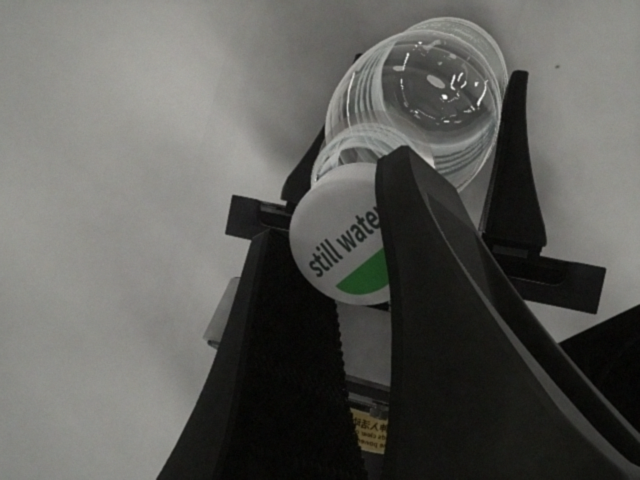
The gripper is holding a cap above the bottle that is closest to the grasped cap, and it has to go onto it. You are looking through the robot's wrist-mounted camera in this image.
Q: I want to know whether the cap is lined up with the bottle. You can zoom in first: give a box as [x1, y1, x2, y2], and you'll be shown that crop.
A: [230, 120, 480, 370]
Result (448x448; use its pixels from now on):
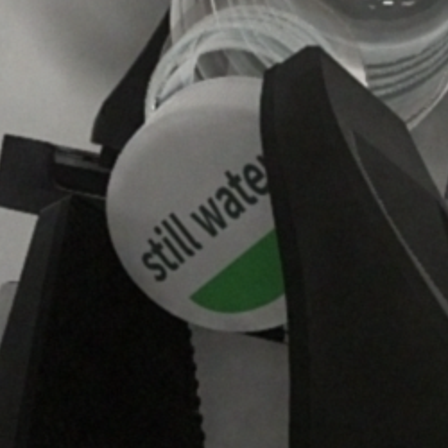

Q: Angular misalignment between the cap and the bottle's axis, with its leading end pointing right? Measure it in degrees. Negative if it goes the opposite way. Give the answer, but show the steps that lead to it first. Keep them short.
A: Leading end at [243, 189]
10 mm back along its center line: [224, 220]
If it were straight, that would be at [224, 219]
The difference has a component of 0.2 px right
At about 7.84 px/mm, that's 0.2 / 7.84 = 0.0 mm
Its rear end leans asin(0.0 / 10) = 0° that way
Answer: 0

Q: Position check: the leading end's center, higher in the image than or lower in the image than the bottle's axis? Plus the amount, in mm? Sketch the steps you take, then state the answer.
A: Leading end at [243, 189], bottle at [231, 129]
Gap along the axis ≈ 4.3 mm
Pushed straight on, it lands at [251, 177]
Its miss has a component of 45.1 px down in the image
Scale that way ≈ 6.87 px/mm
Offset = 45.1 / 6.87 = 6.6 mm
Answer: lower, 6.6 mm

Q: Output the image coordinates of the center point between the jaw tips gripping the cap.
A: [210, 179]

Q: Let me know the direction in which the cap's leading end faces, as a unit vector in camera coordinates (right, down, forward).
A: [0.31, -0.41, 0.86]

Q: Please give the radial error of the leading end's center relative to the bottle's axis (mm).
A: 7.2 mm
